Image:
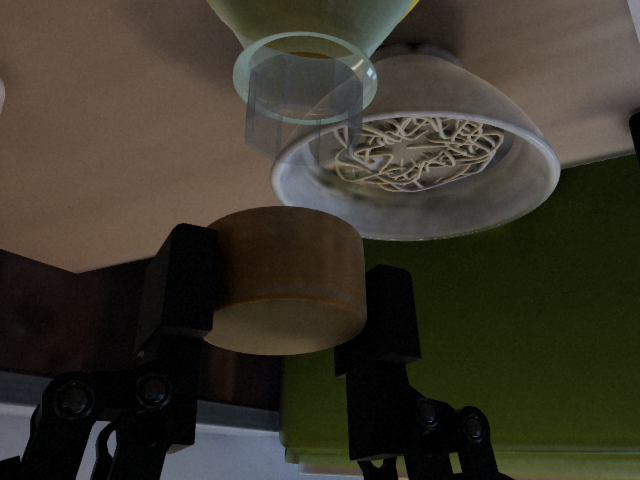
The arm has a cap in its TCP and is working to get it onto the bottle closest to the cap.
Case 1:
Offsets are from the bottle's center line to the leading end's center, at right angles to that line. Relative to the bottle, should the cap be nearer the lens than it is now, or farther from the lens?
Farther
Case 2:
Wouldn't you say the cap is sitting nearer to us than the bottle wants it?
Yes
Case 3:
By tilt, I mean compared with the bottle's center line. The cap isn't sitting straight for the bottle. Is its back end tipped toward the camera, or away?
Toward
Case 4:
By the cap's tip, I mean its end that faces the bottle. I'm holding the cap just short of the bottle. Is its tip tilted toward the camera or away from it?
Away from the camera.
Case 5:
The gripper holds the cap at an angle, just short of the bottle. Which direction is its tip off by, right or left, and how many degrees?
Left, 4.6 degrees
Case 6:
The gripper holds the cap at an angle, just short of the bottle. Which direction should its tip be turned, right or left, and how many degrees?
Right, 4.6 degrees
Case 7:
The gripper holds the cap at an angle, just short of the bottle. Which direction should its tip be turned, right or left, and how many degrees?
Right, 4.6 degrees
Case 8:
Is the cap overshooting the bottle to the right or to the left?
left
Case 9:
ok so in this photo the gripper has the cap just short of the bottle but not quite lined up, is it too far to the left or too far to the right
too far to the left
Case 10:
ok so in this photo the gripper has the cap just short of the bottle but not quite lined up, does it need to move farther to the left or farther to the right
farther to the right
